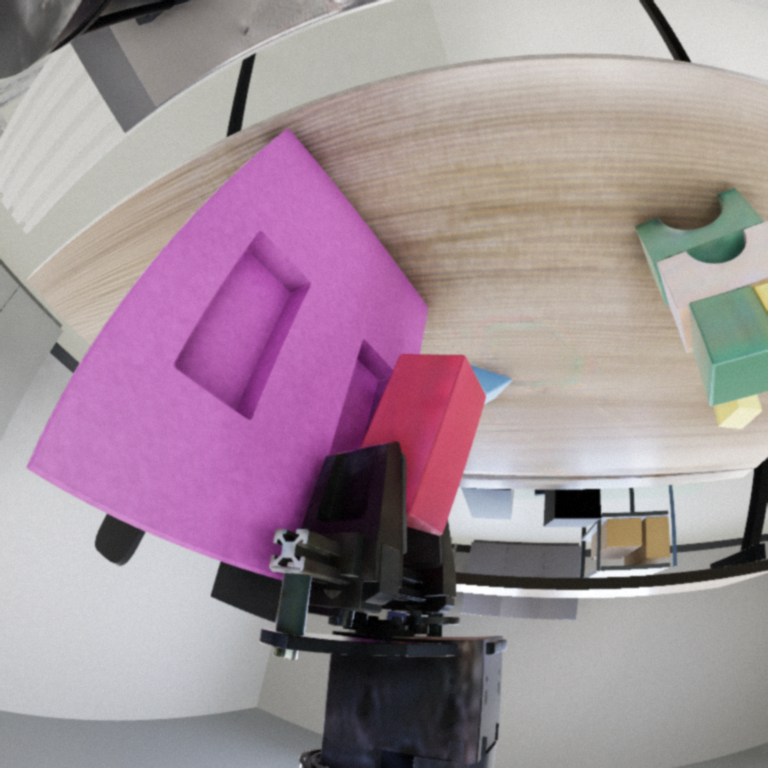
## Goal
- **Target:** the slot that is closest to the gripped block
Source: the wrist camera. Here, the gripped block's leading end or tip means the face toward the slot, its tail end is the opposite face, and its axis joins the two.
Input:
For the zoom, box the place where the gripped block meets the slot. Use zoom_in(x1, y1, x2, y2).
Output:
zoom_in(240, 270, 550, 580)
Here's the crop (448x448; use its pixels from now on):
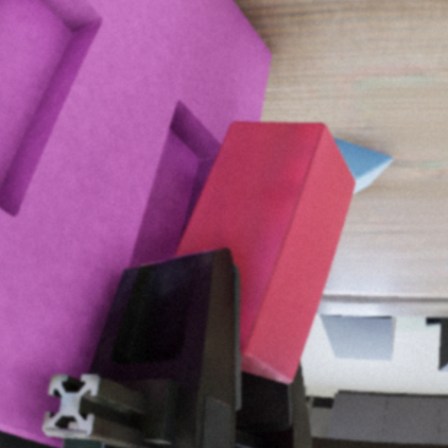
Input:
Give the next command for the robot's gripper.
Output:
Tilt the gripped block's tail end 13° up in the image and 2° away from the camera, pivoting on its leading end. Move the gripped block 9.6 mm up in the image and 2.1 mm away from the camera. Then push it straight in.
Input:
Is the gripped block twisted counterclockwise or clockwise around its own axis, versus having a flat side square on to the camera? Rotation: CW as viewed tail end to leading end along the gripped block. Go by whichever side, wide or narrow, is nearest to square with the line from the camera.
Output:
Clockwise
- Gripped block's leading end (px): (215, 240)
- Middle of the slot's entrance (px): (183, 210)
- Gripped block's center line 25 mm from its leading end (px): (297, 253)
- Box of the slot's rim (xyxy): [122, 98, 229, 328]
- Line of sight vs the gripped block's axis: 55°
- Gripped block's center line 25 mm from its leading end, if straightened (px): (298, 231)
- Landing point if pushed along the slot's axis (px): (183, 243)
